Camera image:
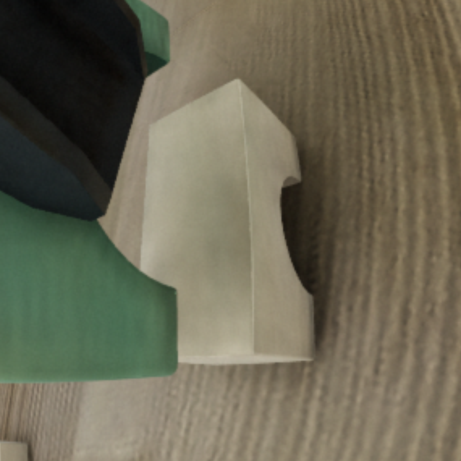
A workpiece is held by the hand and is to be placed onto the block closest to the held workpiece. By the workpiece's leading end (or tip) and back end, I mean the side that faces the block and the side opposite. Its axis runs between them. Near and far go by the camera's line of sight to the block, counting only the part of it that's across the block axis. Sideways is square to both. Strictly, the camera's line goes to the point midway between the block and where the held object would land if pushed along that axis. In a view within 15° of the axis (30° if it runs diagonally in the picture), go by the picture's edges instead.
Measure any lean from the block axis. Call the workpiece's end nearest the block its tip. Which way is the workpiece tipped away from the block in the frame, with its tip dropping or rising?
rising
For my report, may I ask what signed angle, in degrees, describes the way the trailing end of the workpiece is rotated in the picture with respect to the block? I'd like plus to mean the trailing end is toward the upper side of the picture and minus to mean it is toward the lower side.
-4°
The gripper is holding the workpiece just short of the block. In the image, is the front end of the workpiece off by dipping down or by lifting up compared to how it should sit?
up
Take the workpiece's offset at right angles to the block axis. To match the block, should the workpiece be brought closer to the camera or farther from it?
Farther
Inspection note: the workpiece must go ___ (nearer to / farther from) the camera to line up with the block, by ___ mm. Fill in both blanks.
Farther from, 3 mm
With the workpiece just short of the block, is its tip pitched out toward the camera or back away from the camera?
Back away from the camera
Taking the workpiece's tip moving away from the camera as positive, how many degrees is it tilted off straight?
2°
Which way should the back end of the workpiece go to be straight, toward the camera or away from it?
Away from the camera, by 2°.
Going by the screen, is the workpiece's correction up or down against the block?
The correction is up on the screen.
